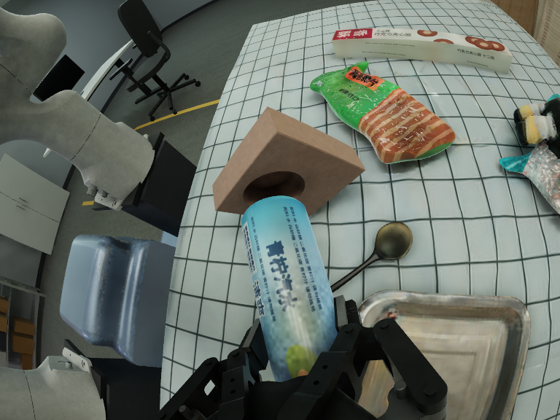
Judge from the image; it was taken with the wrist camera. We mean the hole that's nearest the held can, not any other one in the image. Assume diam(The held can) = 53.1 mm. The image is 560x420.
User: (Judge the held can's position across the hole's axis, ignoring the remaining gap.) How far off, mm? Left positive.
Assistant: 6 mm

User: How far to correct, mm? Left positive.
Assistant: -6 mm
